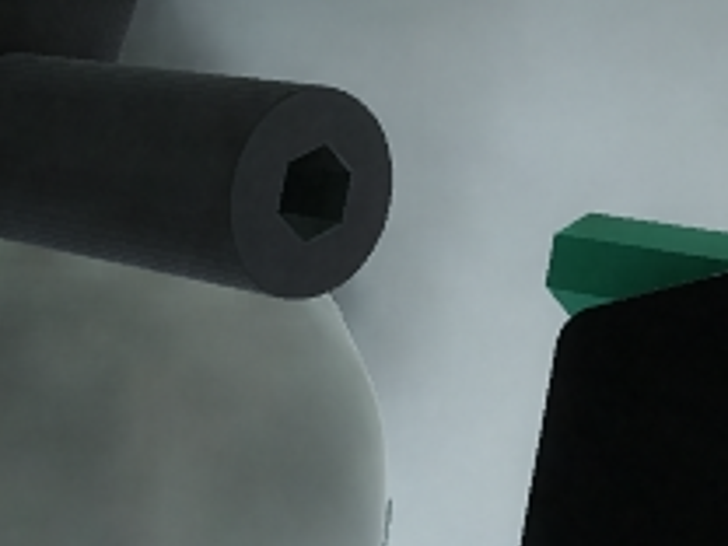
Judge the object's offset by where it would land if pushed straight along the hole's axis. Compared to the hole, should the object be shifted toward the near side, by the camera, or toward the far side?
Toward the far side, 2.4 mm.
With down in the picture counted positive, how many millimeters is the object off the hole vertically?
2.3 mm
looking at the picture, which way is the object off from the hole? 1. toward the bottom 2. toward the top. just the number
1
